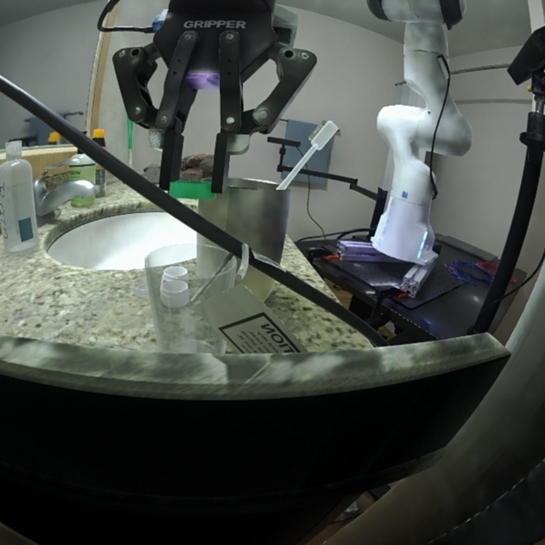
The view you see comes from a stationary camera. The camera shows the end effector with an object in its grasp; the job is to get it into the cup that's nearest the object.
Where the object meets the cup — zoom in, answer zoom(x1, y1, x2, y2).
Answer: zoom(100, 150, 280, 330)
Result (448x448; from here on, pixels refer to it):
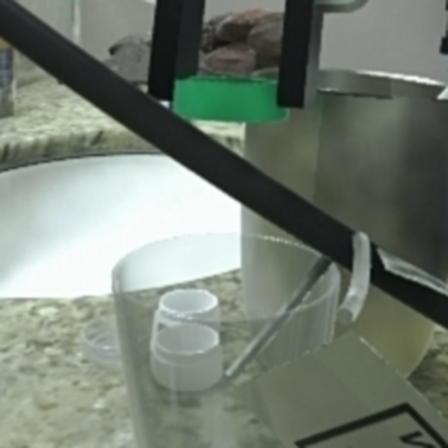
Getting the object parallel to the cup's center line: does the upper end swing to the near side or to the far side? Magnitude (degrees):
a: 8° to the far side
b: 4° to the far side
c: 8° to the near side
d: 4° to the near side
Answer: d
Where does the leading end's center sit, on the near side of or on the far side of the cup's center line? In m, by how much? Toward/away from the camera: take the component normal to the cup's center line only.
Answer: 0.031 m to the far side
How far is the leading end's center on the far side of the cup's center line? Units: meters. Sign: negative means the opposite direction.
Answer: 0.031
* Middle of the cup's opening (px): (225, 269)
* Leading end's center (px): (230, 116)
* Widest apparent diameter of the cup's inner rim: 215 px
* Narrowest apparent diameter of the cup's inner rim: 83 px
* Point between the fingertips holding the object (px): (232, 106)
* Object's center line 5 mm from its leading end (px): (231, 96)
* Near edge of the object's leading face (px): (230, 122)
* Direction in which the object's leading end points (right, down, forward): [-0.11, 0.93, 0.34]
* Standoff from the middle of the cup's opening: 0.030 m
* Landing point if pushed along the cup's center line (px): (225, 226)
